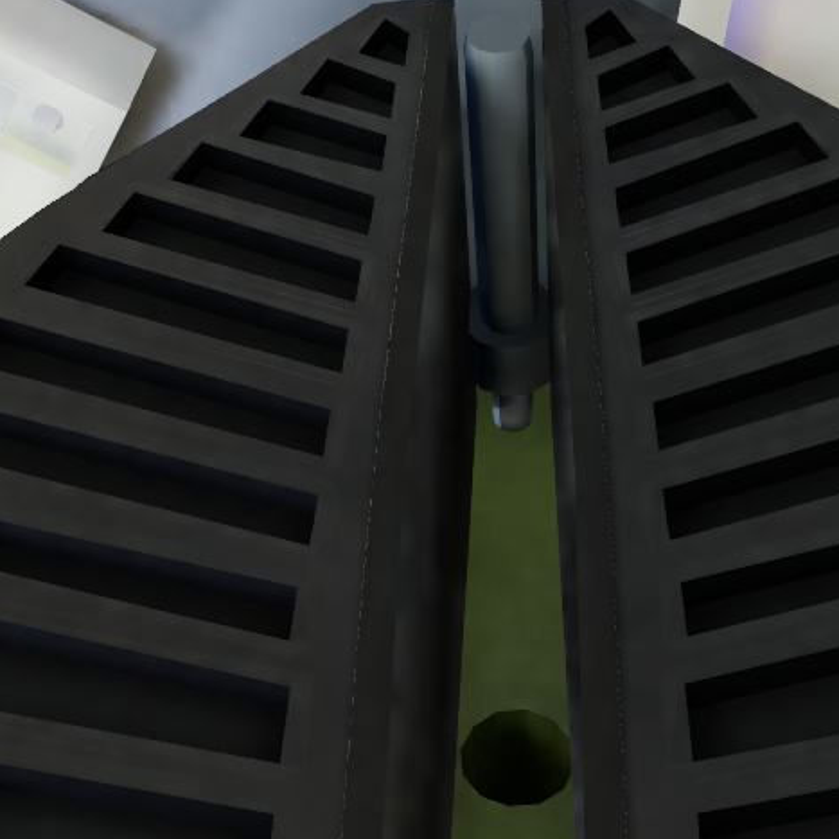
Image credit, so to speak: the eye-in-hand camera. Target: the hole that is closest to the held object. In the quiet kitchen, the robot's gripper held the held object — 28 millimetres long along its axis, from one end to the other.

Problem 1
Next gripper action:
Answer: Swing the held object's rear end 9 degrees further from the camera, pivoting on its leading end. Move the held object 6 mm nearer to the camera. Then slide it straight in.

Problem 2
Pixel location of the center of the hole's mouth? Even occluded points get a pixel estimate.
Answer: [517, 756]

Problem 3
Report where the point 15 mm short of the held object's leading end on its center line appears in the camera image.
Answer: [507, 232]

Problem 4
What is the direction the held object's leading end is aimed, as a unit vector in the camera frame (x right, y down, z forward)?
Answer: [0.06, 0.72, 0.69]

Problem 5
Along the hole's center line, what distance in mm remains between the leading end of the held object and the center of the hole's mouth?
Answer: 24 mm

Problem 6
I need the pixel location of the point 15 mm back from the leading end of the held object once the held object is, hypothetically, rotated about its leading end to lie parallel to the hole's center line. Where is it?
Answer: [513, 206]

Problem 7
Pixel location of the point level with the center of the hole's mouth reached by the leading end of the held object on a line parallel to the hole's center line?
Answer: [512, 682]
